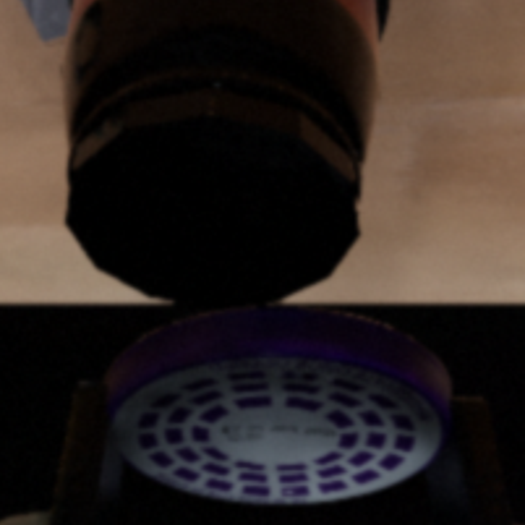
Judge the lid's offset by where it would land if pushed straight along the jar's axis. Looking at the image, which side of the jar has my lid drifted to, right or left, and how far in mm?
Right, 13.8 mm
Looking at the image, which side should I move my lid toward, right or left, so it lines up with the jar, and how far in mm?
Left, 13.8 mm
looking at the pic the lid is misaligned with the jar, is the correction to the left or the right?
to the left
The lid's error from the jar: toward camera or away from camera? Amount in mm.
Away from camera, 11.7 mm.
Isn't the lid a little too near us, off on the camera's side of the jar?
No
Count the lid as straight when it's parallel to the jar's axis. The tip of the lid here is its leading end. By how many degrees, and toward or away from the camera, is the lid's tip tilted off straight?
3.3 degrees, away from the camera.
